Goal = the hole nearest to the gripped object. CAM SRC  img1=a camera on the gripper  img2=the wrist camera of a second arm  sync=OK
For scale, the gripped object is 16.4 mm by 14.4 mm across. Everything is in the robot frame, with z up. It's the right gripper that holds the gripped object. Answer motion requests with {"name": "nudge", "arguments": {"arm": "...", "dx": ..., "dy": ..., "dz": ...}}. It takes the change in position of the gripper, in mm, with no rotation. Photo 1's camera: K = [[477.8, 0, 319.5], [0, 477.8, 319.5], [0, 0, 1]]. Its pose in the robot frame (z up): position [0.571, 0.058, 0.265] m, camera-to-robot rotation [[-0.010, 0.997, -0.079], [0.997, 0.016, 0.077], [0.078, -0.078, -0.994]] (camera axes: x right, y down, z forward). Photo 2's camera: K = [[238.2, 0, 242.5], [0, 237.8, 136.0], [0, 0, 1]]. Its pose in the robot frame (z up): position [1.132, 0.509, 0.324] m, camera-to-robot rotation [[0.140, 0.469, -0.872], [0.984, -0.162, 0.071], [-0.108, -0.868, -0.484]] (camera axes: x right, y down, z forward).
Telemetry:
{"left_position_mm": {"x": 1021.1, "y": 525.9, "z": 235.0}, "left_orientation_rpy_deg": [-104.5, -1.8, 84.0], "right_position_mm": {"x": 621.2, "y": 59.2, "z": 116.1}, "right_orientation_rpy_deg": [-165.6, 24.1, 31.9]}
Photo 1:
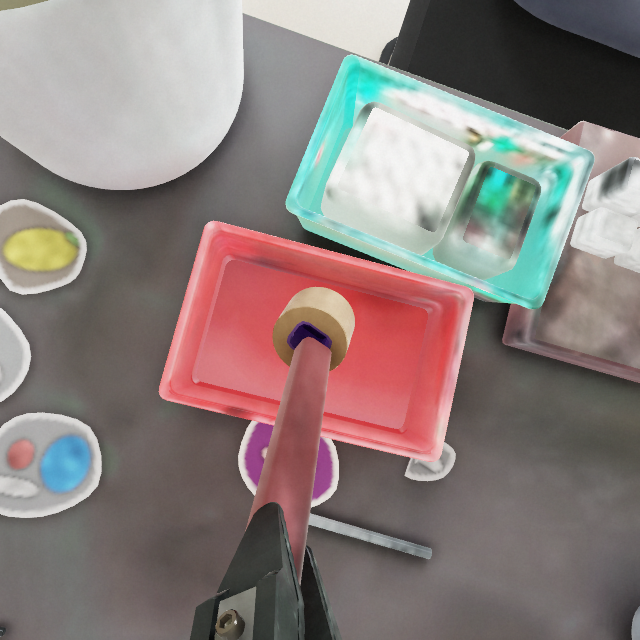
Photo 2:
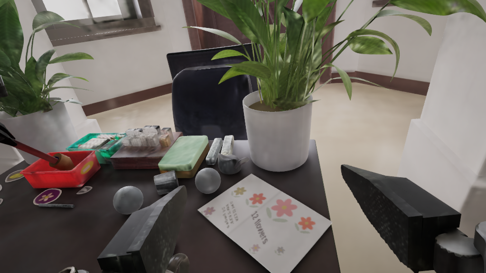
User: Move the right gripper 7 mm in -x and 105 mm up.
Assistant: {"name": "nudge", "arguments": {"arm": "right", "dx": -7.0, "dy": 0.0, "dz": 105.0}}
